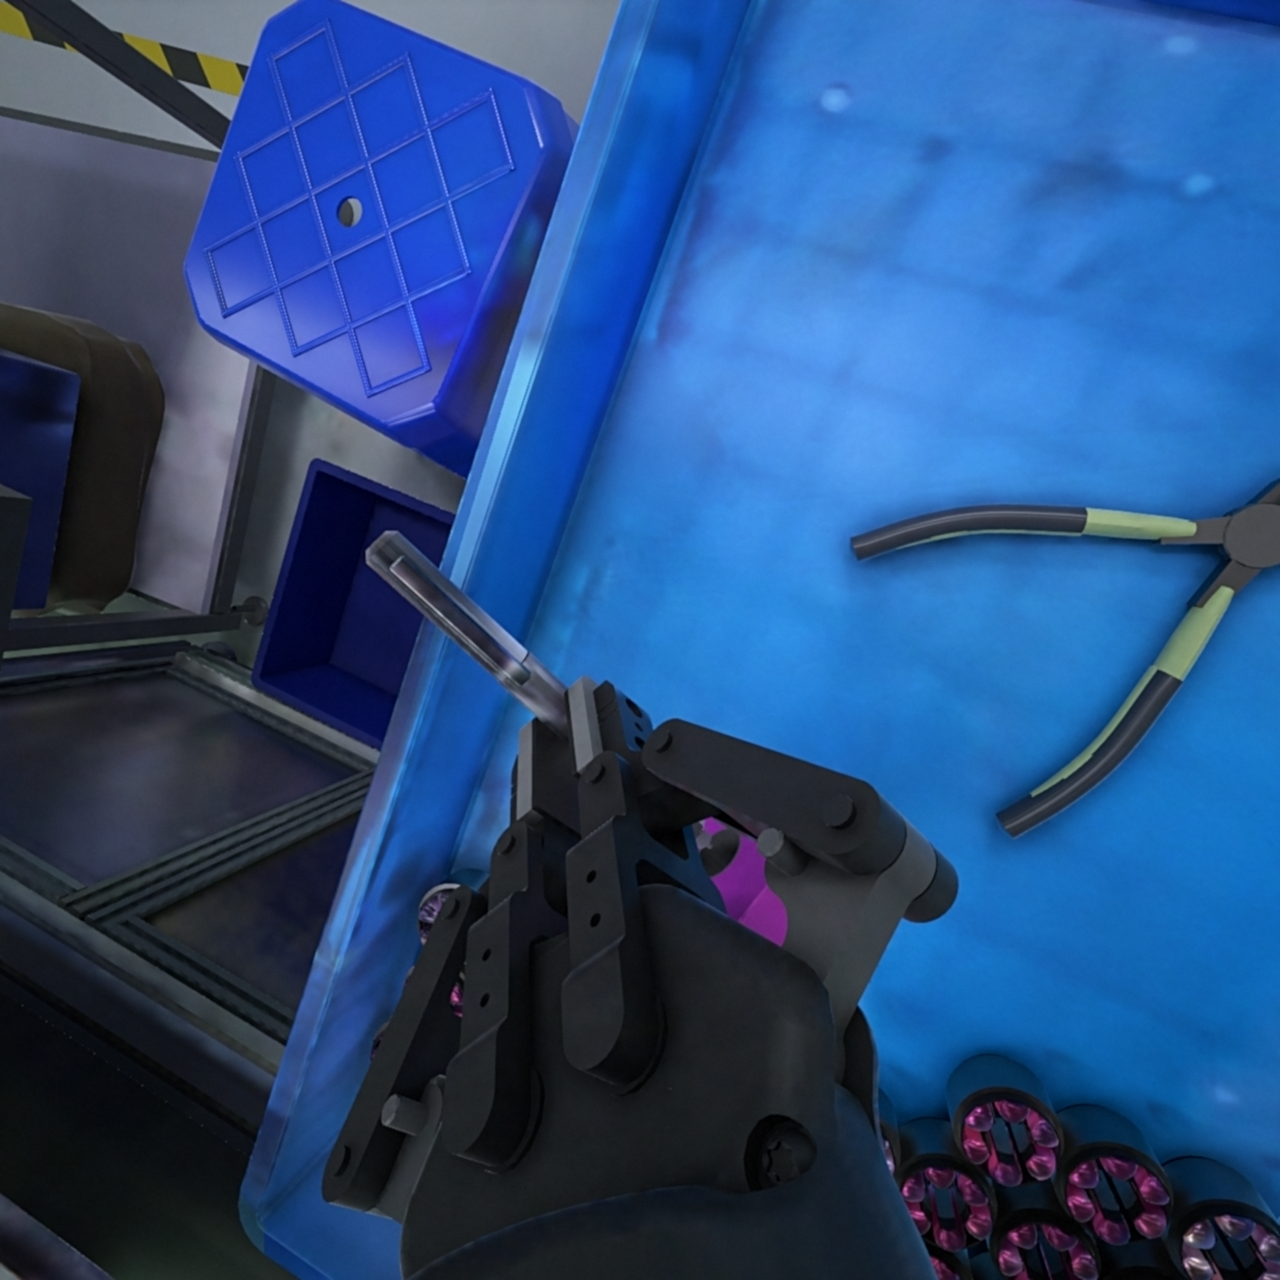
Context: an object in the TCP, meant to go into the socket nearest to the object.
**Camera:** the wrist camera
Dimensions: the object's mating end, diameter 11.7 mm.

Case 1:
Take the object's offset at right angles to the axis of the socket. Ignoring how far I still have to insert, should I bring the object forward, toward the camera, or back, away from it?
I should bring it back.
